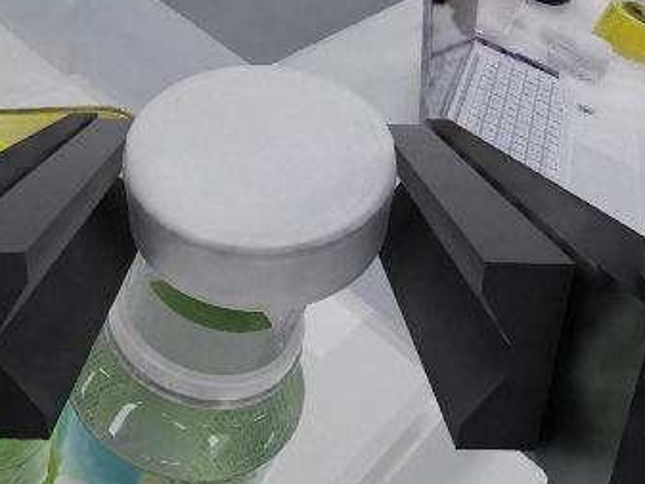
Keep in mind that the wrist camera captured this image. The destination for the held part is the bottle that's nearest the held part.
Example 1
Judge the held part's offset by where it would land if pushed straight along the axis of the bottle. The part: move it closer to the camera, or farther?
Farther
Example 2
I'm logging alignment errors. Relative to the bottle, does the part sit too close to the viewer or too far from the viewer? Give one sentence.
It sits too close to the viewer.
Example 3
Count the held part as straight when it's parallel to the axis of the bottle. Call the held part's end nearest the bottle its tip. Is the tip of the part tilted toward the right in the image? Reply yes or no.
yes
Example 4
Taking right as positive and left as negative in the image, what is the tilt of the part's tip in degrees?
13°
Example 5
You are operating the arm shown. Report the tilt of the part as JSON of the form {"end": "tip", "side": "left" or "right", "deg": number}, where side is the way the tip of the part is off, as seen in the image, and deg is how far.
{"end": "tip", "side": "right", "deg": 13}
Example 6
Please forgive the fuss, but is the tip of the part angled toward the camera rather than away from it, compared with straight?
No
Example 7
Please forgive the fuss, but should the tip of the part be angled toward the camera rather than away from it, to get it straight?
Yes
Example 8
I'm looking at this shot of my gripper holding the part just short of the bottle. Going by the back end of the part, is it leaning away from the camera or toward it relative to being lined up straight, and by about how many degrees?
Toward the camera, 9°
